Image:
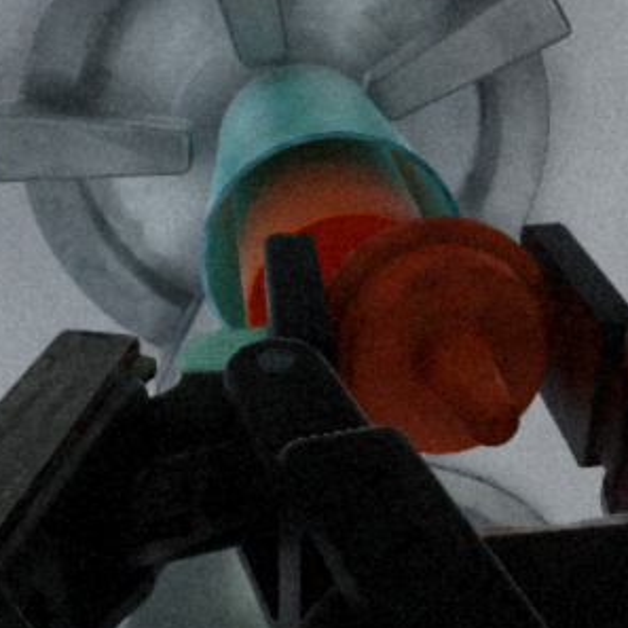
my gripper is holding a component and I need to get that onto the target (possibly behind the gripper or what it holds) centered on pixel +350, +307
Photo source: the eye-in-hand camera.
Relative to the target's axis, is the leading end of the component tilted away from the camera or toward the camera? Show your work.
Leading end at [432, 334]
30 mm back along its center line: [496, 425]
If it were straight, that would be at [479, 453]
The difference has a component of 19.6 px toward the camera
At about 6.65 px/mm, that's 19.6 / 6.65 = 2.9 mm
Its rear end leans asin(2.9 / 30) = 6° that way, so its leading end points away from the camera
Final answer: Away

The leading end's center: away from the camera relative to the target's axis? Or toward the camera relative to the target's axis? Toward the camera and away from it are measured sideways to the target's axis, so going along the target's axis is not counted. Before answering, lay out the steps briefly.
Leading end at [432, 334], target at [350, 307]
Gap along the axis ≈ 27.3 mm
Pushed straight on, it lands at [401, 255]
Its miss has a component of 32.9 px toward the camera
Scale that way ≈ 5.33 px/mm
Offset = 32.9 / 5.33 = 6.2 mm
Final answer: Toward

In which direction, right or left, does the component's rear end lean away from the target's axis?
Right

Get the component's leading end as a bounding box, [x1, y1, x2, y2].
[310, 215, 549, 445]

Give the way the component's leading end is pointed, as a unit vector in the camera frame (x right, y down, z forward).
[-0.11, -0.26, 0.96]

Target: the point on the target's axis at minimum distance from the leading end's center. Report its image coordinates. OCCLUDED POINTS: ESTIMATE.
[373, 392]
